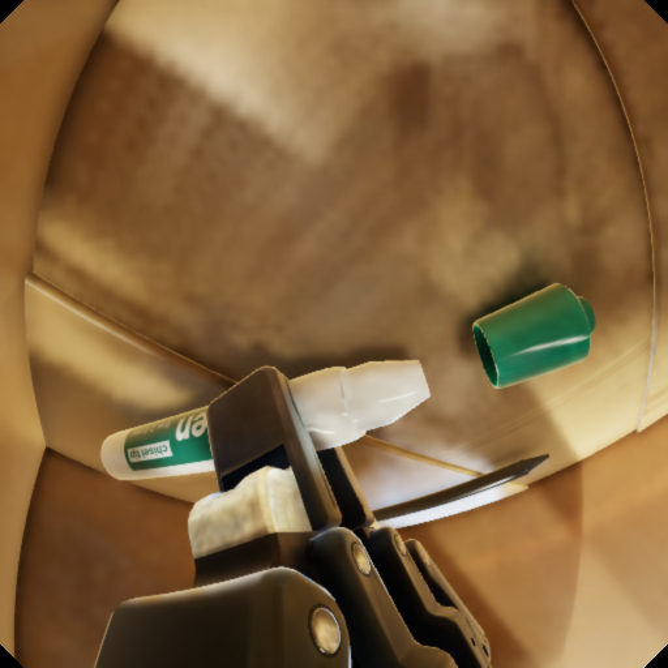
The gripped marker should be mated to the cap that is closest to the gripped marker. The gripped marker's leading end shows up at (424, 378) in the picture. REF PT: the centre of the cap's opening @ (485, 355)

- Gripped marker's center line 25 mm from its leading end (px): (319, 411)
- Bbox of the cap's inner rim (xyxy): [473, 324, 497, 386]
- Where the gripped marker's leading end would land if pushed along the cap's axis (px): (488, 355)
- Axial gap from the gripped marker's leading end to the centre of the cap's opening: 1.47 cm
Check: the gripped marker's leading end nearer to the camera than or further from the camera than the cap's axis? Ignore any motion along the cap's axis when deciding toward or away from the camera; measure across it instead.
Nearer
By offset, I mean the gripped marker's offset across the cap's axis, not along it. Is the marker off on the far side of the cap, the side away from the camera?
No
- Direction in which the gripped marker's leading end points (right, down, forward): [0.91, -0.33, -0.24]
